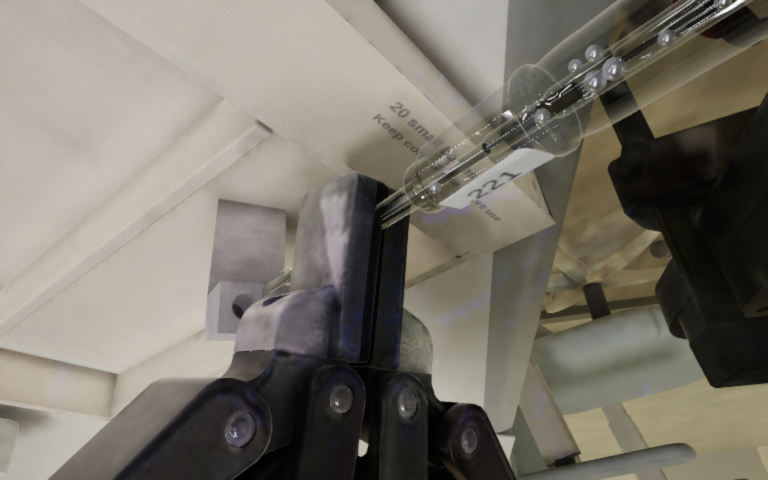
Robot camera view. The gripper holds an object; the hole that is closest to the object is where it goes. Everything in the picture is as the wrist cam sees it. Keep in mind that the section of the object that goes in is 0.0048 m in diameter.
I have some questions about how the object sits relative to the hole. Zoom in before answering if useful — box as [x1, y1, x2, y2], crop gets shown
[210, 260, 310, 360]
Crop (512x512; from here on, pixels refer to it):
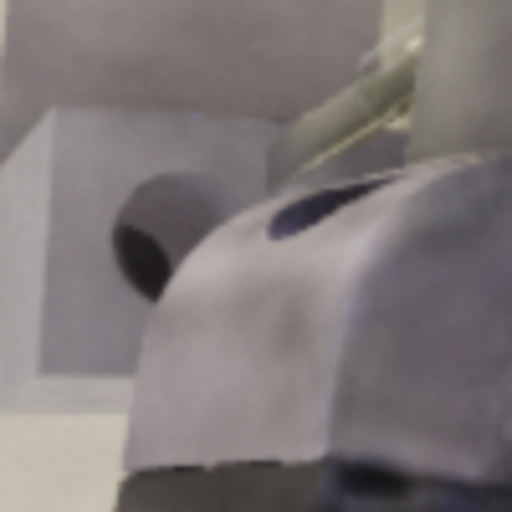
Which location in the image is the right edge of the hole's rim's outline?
[251, 241]
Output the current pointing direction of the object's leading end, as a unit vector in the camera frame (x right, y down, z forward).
[-0.63, 0.38, 0.68]
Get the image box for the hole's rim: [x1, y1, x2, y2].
[113, 171, 250, 306]
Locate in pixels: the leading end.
[269, 172]
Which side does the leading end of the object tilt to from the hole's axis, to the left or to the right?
Left
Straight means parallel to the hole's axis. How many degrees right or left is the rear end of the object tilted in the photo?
16.2° right.
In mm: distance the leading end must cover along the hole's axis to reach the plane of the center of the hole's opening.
Unclear when looking along the axis: about 0 to 15 mm. A side view would help.
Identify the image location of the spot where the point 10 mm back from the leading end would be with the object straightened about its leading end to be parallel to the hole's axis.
[309, 145]
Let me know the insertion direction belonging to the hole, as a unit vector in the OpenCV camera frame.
[-0.40, 0.22, 0.89]
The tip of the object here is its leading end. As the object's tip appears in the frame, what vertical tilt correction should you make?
Tip tilted up
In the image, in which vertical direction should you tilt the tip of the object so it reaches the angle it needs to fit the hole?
Up
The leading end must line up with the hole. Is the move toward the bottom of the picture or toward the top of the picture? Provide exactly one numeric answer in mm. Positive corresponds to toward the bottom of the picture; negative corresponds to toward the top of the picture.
3.2
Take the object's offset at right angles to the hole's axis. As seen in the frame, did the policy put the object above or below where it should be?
Above
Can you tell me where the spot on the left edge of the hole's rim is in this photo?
[112, 235]
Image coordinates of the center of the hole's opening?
[182, 238]
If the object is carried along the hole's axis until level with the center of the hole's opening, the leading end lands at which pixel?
[254, 182]
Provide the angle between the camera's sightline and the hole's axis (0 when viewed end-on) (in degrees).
11.3
